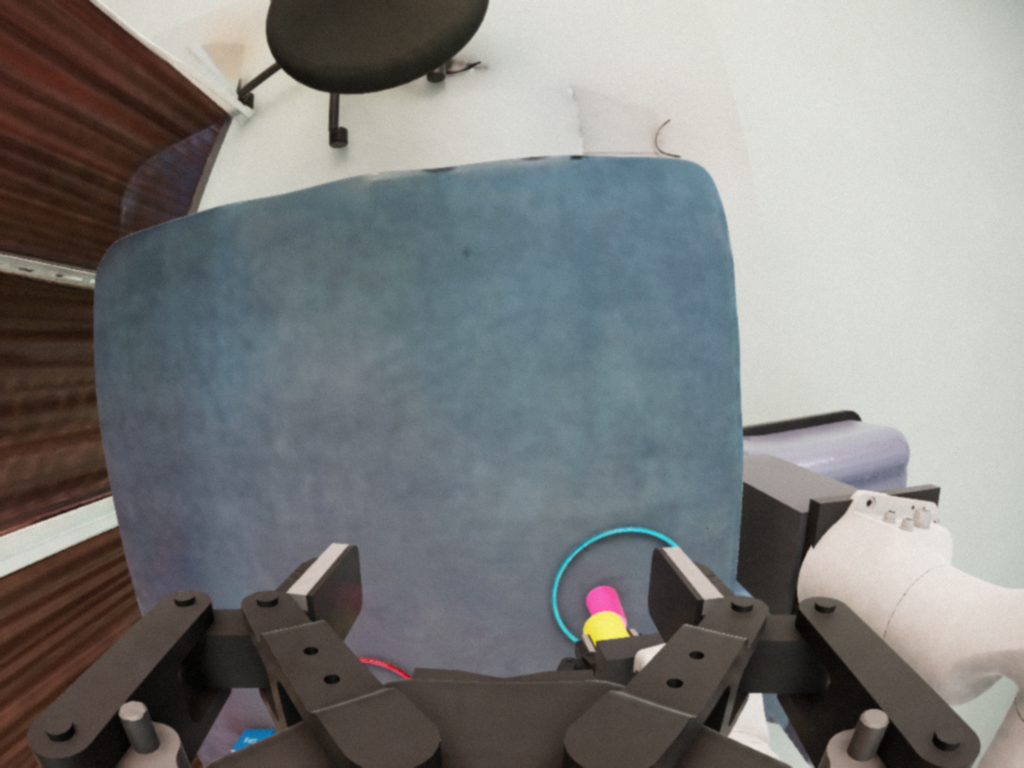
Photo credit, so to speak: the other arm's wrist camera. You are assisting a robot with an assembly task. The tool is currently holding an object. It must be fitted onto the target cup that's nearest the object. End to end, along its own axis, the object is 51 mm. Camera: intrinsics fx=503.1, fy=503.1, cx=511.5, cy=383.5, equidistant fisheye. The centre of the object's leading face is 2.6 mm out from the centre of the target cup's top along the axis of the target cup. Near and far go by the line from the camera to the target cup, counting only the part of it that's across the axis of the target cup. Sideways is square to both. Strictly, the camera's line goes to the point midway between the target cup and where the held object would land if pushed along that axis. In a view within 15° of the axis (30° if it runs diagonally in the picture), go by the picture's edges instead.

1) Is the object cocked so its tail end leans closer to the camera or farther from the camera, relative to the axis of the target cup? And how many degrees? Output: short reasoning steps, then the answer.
Leading end at [603, 628]
10 mm back along its center line: [605, 634]
If it were straight, that would be at [605, 634]
The difference has a component of 0.2 px farther from the camera
At about 0.9 px/mm, that's 0.2 / 0.9 = 0.2 mm
Its tail end leans asin(0.2 / 10) = 1° that way, so its leading end points closer to the camera
So: 1° farther
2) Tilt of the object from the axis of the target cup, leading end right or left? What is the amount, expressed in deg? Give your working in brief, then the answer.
Leading end at [603, 628]
10 mm back along its center line: [605, 634]
If it were straight, that would be at [605, 634]
The difference has a component of 0.6 px right
At about 1.13 px/mm, that's 0.6 / 1.13 = 0.5 mm
Its tail end leans asin(0.5 / 10) = 3° that way, so its leading end points left
So: 3° left
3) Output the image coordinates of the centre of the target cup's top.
[612, 626]
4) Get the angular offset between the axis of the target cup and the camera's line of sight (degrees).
33
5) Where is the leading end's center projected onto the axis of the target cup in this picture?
[612, 627]
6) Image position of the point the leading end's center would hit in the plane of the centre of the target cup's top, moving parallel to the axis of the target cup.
[602, 627]
